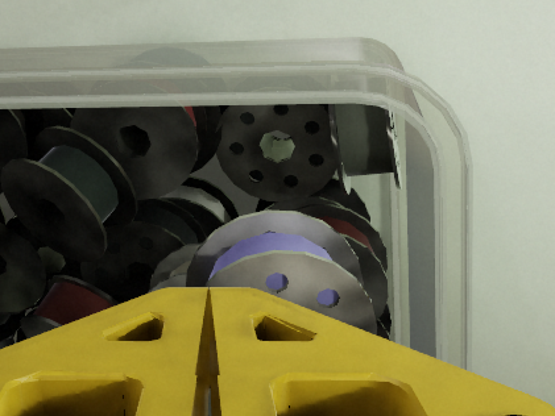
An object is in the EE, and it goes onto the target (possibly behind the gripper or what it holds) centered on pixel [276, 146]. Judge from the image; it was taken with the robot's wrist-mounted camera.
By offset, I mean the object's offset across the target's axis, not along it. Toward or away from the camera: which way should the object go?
Away from the camera

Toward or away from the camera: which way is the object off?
Toward the camera

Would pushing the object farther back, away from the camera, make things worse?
No

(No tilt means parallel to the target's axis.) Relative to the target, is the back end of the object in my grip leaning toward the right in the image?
Yes

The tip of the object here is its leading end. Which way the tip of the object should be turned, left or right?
It should be turned to the right.

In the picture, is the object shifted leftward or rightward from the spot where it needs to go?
It's shifted rightward.

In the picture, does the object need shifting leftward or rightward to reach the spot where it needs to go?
It needs shifting leftward.

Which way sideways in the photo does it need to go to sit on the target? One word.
left
